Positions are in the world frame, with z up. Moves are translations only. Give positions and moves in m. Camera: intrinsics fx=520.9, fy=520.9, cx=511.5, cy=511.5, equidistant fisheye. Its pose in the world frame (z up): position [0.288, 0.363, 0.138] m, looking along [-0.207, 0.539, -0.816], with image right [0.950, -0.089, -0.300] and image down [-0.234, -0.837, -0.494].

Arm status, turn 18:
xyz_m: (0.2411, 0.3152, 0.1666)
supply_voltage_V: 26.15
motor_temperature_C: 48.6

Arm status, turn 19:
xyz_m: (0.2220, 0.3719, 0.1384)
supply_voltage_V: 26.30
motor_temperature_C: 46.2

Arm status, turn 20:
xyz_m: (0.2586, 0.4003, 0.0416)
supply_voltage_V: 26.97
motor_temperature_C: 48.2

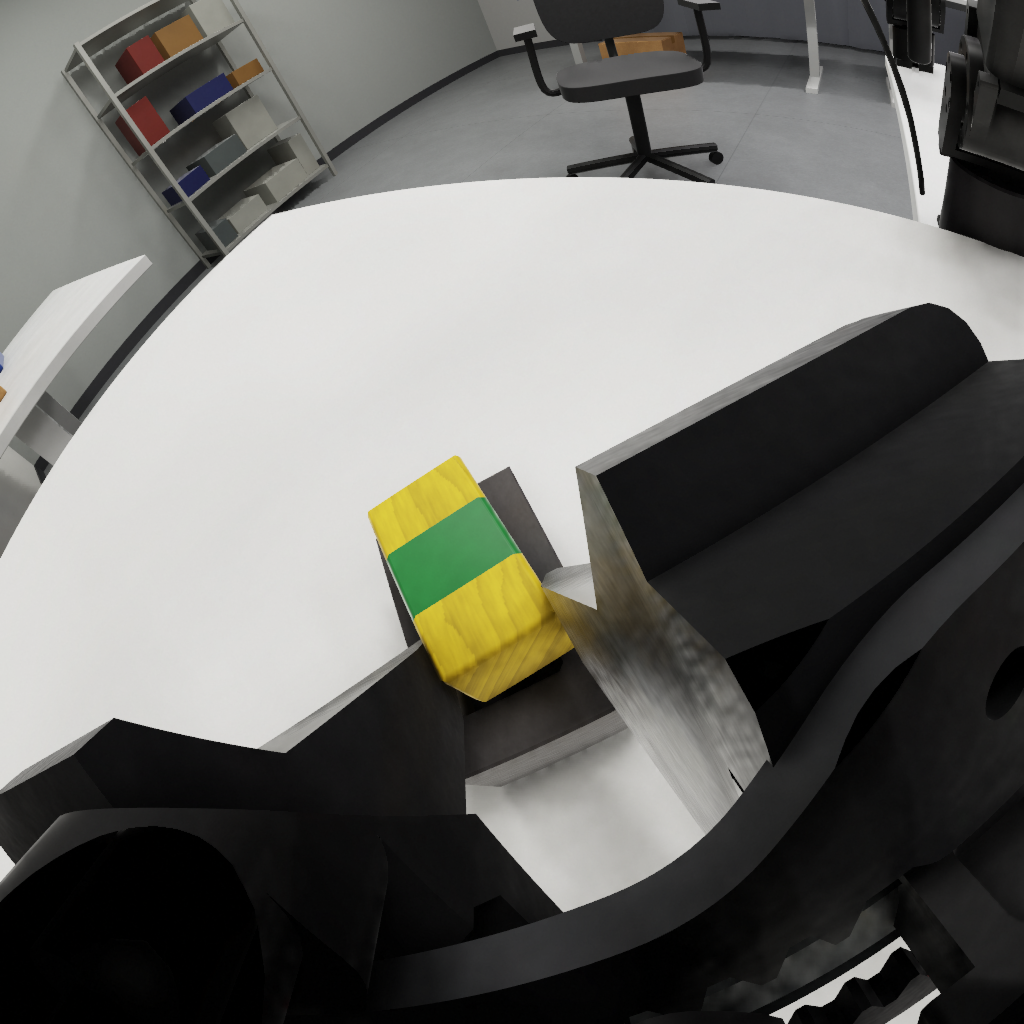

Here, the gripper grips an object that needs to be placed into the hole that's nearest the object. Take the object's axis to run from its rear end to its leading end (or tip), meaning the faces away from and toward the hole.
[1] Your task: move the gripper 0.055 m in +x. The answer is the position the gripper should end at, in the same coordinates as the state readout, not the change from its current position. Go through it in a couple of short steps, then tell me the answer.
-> Now at (0.2586, 0.4003, 0.0416)
Move by (0.0550, 0.0000, 0.0000)
x: 0.2586 + 0.0550 = 0.3136
y: 0.4003 + 0.0000 = 0.4003
z: 0.0416 + 0.0000 = 0.0416
Answer: (0.3136, 0.4003, 0.0416)
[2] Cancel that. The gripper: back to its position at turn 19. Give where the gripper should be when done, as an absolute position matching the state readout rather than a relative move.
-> (0.2220, 0.3719, 0.1384)
